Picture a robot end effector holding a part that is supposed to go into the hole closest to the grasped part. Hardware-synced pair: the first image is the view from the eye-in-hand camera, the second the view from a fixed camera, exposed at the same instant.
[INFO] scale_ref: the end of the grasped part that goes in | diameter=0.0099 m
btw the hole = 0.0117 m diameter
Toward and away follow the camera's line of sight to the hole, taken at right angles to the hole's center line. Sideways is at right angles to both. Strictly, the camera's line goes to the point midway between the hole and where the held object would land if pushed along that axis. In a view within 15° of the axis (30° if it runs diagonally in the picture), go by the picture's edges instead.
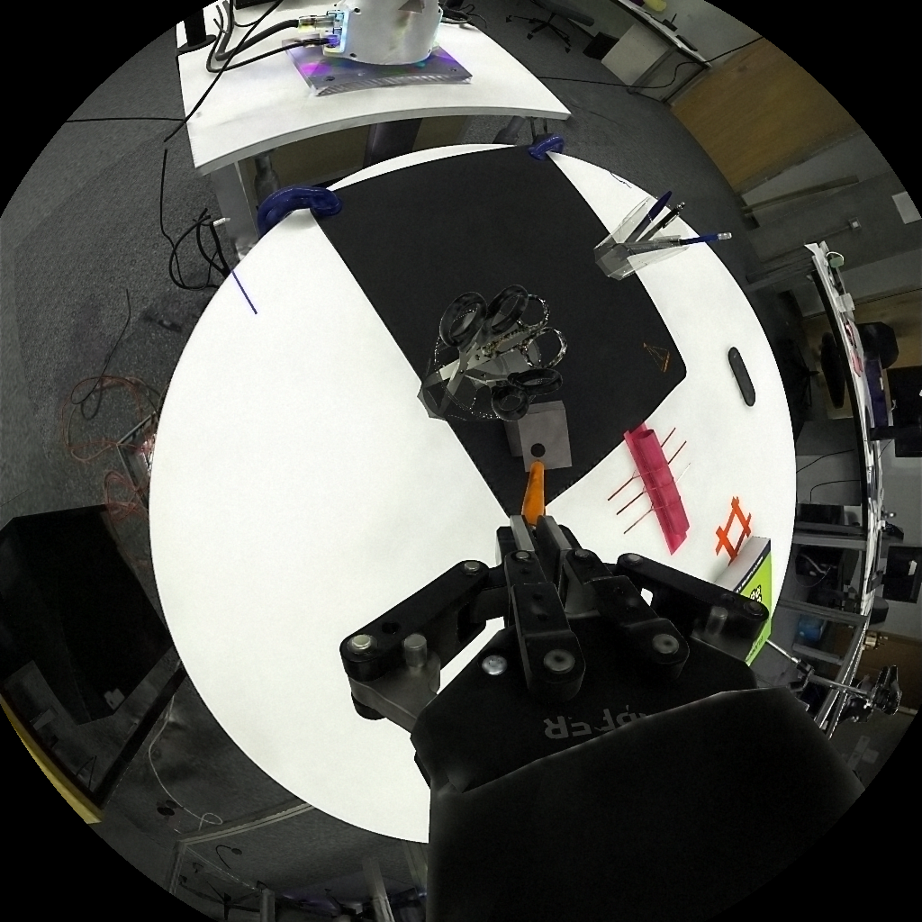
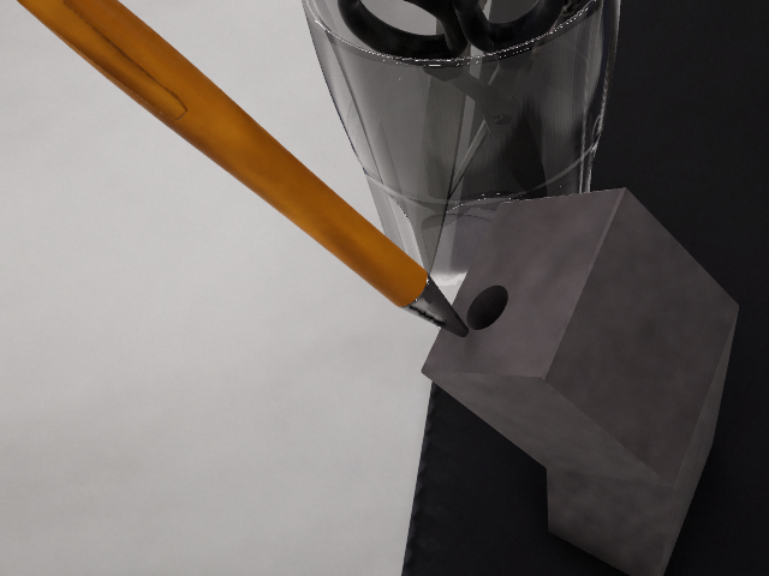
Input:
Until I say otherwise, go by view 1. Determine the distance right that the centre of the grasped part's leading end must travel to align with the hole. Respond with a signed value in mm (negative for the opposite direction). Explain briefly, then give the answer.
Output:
Leading end at [538, 460], hole at [538, 450]
Gap along the axis ≈ 1.8 mm
Pushed straight in, it lands at [538, 459]
Its miss has a component of 0.8 px right
Scale that way ≈ 1.24 px/mm
Offset = 0.8 / 1.24 = 0.6 mm
Answer: -0.6
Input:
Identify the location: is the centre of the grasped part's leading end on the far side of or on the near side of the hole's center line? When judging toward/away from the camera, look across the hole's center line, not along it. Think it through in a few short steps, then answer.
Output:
View 1: leading end at [538, 460], hole at [538, 450]
View 2: leading end at [465, 333], hole at [487, 307]
Let g be the gap along the axis, d the offset away from view 1's camera, and s the offset to the right in view 1
s ≈ 0.6 mm
In view 1 it looks 8.1 mm out along the axis: 0.27 g + 0.96 d = 8.1
In view 2 it looks -0.1 mm out along the axis: 0.82 g - 0.15 d - 0.55 s = -0.1
Solving: g = 1.7 mm, d = 7.9 mm
Answer: far side
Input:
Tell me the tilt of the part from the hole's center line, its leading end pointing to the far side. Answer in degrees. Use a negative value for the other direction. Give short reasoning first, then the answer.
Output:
Leading end at [538, 460]
50 mm back along its center line: [536, 482]
If it were straight, that would be at [536, 483]
The difference has a component of 0.6 px to the near side
At about 1.4 px/mm, that's 0.6 / 1.4 = 0.4 mm
Its rear end leans asin(0.4 / 50) = 0° that way
Answer: 0
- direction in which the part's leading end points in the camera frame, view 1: [0.23, -0.29, 0.93]
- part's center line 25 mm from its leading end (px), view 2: [388, 269]
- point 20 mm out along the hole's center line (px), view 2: [428, 257]
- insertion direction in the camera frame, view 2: [0.67, 0.54, 0.50]
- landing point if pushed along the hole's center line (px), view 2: [470, 337]
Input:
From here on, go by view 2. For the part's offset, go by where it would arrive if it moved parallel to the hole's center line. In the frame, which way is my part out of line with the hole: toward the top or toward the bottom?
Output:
bottom
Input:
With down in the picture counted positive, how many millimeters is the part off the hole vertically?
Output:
7.5 mm
